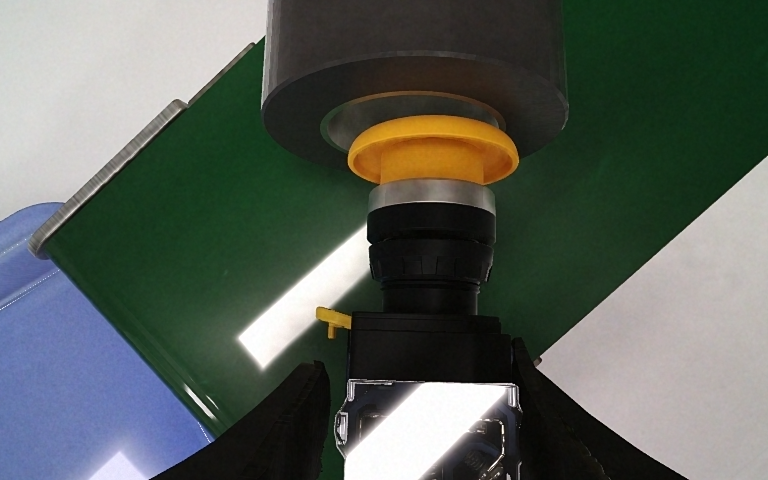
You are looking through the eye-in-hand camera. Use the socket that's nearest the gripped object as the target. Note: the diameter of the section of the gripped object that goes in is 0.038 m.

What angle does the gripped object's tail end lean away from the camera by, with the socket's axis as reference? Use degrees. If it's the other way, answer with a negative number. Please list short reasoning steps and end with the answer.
If it were straight, the gripped object would be seen about 69° from end-on
It's seen about 68° from end-on
Its tail end leans 69 - 68 = 1° nearer to the camera, so its leading end points further from the camera
Answer: -1
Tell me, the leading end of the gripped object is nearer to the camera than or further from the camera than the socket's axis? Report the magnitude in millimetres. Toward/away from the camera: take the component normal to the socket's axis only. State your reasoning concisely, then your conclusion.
Leading end at (431, 143), socket at (412, 134)
Gap along the axis ≈ 2.1 mm
Pushed straight in, it lands at (431, 134)
Its miss has a component of 1.2 px further from the camera
Scale that way ≈ 1.69 px/mm
Offset = 1.2 / 1.69 = 0.7 mm
Answer: Further, 0.7 mm
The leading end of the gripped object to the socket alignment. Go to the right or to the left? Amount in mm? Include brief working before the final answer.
Leading end at (431, 143), socket at (412, 134)
Gap along the axis ≈ 2.1 mm
Pushed straight in, it lands at (431, 134)
Its miss has a component of 19.8 px to the right
Scale that way ≈ 4.38 px/mm
Offset = 19.8 / 4.38 = 4.5 mm
Answer: Left, 4.5 mm
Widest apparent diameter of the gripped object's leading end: 156 px
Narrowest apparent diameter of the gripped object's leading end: 61 px
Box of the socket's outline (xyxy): [327, 95, 498, 161]
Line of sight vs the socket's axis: 68°
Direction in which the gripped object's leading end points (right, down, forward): [0.03, -0.98, 0.20]
